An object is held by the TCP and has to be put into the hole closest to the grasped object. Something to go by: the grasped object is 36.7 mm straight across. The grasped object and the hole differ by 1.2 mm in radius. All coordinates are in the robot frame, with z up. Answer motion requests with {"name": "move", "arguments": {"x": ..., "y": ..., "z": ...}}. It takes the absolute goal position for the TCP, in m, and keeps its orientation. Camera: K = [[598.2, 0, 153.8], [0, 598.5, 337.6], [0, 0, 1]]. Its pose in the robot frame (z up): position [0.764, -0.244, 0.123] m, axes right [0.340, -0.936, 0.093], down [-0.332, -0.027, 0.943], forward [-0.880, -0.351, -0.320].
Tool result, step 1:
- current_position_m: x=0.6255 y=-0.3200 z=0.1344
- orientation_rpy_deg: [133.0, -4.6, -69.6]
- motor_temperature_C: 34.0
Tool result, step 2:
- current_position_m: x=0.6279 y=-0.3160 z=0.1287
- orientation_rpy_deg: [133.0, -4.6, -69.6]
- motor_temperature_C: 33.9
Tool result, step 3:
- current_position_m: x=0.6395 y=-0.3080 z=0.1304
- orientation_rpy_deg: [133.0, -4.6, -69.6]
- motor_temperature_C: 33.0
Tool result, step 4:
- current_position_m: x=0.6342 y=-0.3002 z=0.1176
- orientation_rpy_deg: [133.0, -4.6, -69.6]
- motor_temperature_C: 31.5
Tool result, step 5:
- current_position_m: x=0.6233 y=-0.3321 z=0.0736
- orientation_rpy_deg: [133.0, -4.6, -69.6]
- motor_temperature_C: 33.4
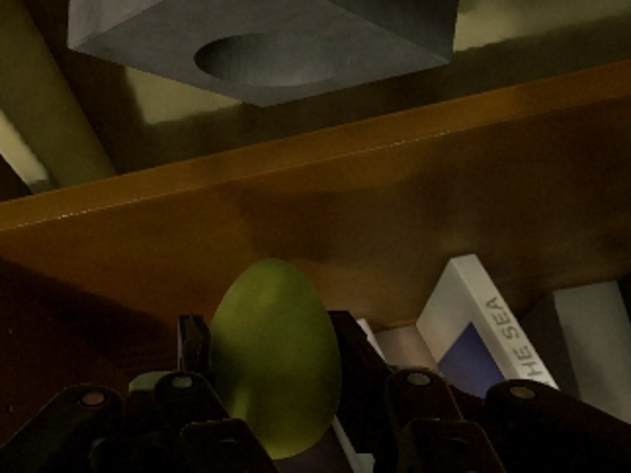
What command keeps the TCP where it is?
{"name": "move", "arguments": {"x": 0.6233, "y": -0.3321, "z": 0.0736}}

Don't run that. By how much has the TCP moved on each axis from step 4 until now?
x=-0.0109 y=-0.0319 z=-0.0440
